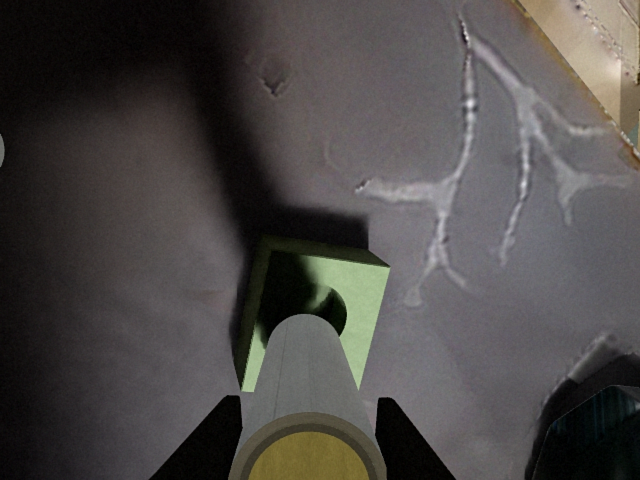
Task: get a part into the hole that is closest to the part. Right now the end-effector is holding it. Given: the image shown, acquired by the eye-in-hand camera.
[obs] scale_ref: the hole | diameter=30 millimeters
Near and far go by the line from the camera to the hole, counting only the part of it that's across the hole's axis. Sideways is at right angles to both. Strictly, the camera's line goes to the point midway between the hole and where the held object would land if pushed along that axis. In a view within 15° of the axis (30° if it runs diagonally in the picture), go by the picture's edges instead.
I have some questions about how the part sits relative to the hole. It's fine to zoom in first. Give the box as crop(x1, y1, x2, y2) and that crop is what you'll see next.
crop(190, 130, 540, 480)
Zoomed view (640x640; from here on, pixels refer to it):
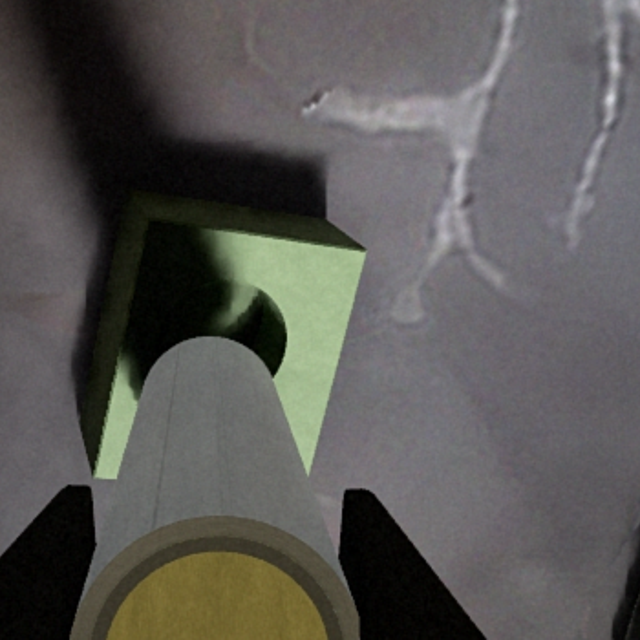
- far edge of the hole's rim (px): (251, 398)
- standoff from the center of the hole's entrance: 0.50 cm
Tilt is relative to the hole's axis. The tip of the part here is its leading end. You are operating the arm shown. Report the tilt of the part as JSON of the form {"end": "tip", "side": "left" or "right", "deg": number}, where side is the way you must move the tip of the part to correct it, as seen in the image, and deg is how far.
{"end": "tip", "side": "left", "deg": 5}
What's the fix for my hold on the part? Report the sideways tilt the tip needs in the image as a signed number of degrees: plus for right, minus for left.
-5°
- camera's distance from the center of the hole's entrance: 20.7 cm
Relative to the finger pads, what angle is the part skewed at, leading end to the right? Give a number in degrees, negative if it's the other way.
-2
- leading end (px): (209, 404)
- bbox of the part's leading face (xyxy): [140, 336, 277, 472]
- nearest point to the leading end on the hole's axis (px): (227, 355)
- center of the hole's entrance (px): (221, 346)
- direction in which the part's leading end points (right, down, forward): [-0.04, -0.02, 1.00]
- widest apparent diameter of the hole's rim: 140 px
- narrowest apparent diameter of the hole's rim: 123 px
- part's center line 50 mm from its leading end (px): (211, 475)
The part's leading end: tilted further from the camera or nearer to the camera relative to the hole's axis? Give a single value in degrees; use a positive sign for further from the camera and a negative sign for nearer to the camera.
19
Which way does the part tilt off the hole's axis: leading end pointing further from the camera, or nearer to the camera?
further
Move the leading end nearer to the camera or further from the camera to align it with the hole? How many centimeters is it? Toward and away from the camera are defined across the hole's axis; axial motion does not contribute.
nearer, 0.77 cm
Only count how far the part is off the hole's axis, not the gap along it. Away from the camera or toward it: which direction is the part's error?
Away from the camera.
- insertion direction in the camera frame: [-0.28, -0.25, 0.93]
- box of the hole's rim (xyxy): [152, 280, 286, 410]
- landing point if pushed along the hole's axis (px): (203, 394)
